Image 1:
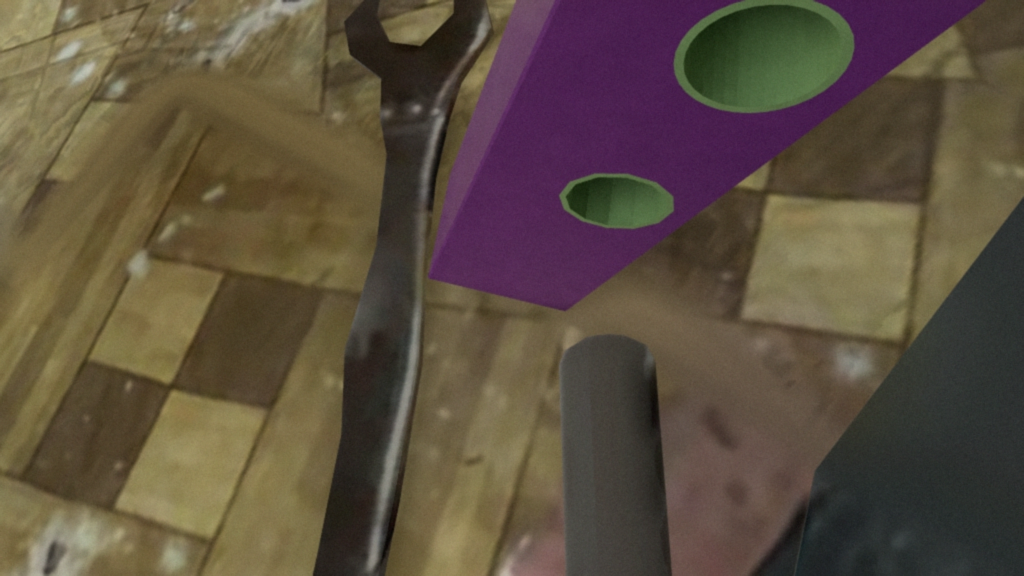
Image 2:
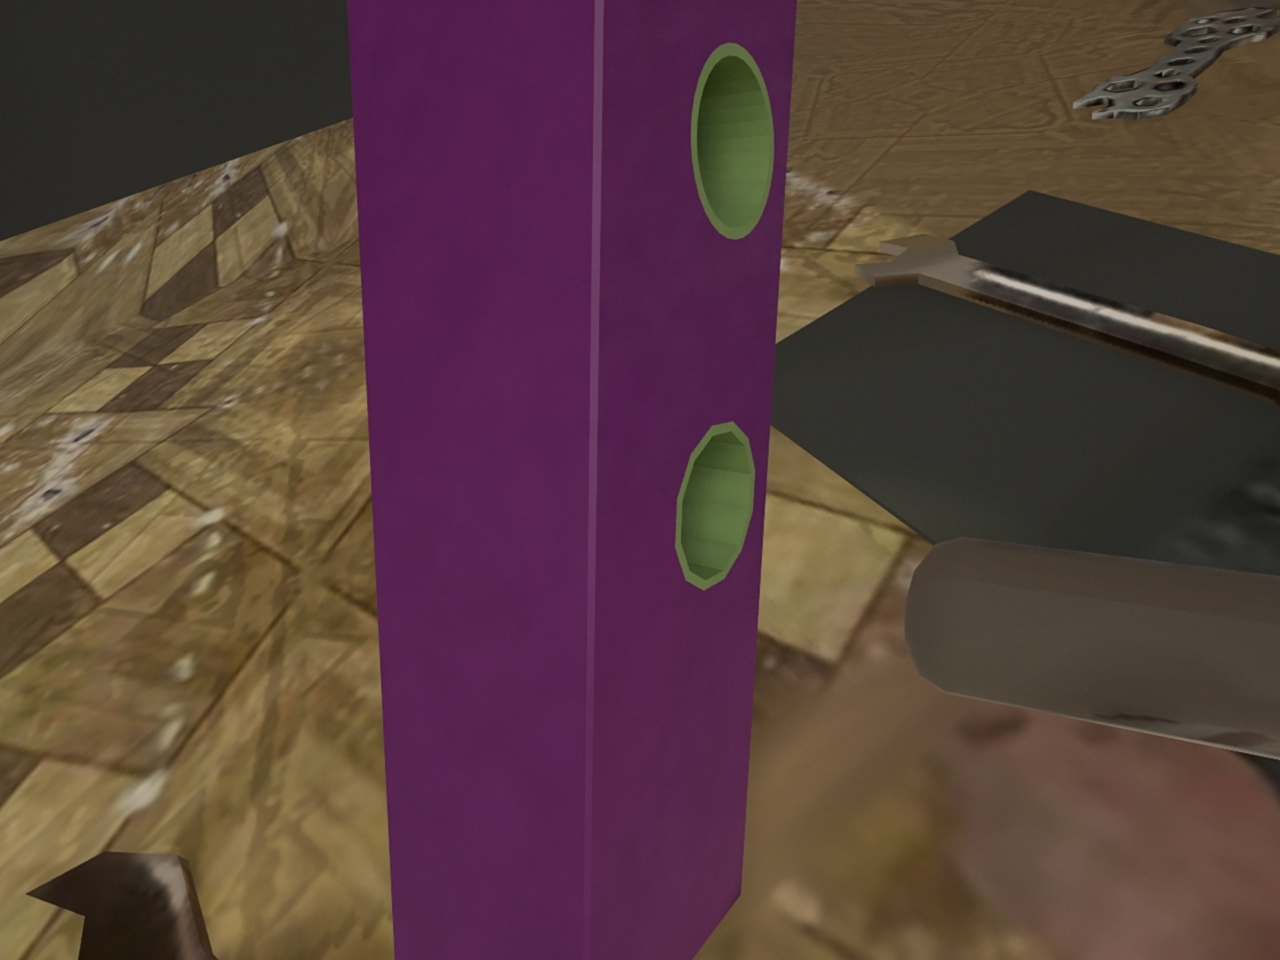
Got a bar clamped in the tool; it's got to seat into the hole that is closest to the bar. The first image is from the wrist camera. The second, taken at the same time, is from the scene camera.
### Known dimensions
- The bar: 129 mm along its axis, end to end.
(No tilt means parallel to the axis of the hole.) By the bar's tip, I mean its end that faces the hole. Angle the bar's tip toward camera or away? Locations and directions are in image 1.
away
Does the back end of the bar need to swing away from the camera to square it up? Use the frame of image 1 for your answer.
No
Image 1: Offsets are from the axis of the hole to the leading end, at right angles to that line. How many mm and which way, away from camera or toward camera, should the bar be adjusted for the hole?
11.5 mm toward the camera.
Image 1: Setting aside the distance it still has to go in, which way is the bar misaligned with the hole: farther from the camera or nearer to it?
Farther
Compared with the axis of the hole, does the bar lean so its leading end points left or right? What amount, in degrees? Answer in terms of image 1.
9° left
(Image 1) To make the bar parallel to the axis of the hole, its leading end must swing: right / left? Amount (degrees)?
9° right
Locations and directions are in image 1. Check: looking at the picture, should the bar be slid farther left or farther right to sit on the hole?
Farther left
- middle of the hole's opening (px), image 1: (616, 203)
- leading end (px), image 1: (606, 335)
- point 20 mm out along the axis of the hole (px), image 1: (605, 294)
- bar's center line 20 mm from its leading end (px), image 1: (610, 434)
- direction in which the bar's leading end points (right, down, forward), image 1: [0.00, -0.96, 0.29]
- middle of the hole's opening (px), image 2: (718, 505)
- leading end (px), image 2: (903, 605)
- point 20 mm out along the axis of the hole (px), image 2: (860, 531)
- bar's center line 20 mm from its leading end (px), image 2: (1078, 635)
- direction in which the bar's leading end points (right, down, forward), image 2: [-0.91, -0.12, 0.39]
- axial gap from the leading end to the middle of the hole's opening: 25.0 mm
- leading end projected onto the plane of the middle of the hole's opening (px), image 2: (731, 567)
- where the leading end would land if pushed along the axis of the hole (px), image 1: (618, 228)
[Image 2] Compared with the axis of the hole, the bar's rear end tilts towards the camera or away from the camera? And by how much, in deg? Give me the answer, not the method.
9° away
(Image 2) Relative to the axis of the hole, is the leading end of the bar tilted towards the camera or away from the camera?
towards
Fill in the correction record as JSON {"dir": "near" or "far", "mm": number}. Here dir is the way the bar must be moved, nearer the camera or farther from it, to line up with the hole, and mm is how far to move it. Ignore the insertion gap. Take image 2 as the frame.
{"dir": "near", "mm": 8.1}
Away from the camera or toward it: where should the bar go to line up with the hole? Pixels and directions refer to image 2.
Toward it
